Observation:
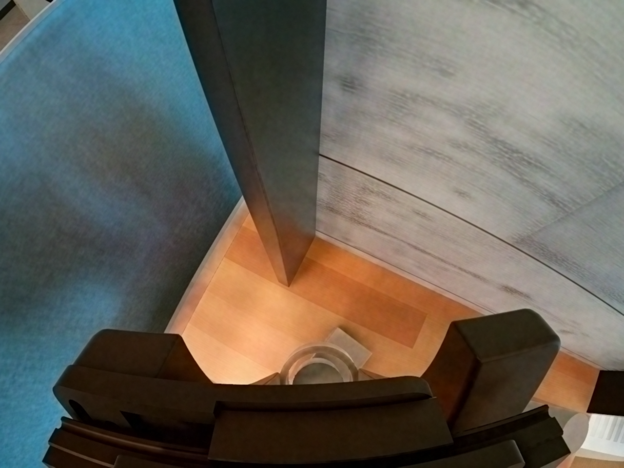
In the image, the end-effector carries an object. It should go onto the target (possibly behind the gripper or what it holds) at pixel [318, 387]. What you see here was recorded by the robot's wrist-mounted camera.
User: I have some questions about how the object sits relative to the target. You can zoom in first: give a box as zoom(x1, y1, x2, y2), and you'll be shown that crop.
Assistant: zoom(240, 310, 370, 440)
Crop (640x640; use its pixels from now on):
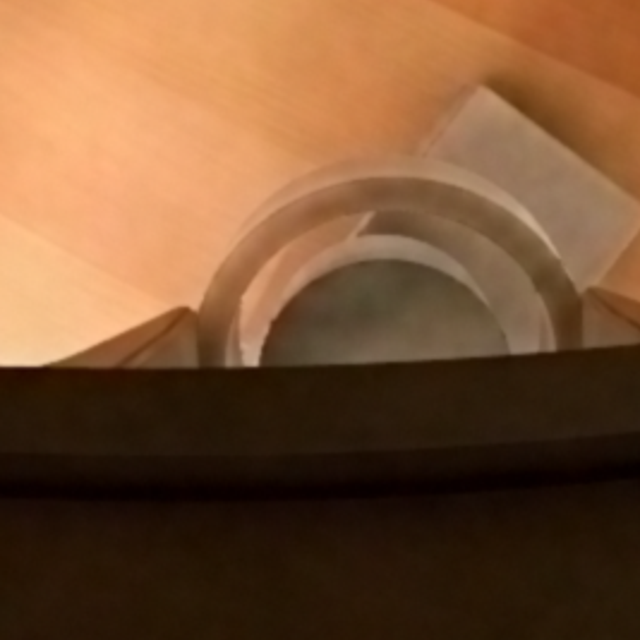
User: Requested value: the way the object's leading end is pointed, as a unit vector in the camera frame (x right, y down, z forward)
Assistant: [0.01, 0.20, 0.98]
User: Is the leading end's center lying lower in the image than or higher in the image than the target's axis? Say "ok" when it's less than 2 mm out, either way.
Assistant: Higher
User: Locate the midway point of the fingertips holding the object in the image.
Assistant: (381, 333)
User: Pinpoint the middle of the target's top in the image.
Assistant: (385, 382)
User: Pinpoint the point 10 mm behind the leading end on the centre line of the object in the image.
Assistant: (390, 354)
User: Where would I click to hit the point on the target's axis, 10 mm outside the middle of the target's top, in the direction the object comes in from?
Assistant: (386, 400)
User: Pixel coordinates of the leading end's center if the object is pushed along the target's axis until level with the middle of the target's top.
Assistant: (389, 324)
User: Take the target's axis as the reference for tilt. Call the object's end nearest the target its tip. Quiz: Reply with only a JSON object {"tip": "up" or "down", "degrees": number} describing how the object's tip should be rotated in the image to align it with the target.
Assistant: {"tip": "down", "degrees": 6}
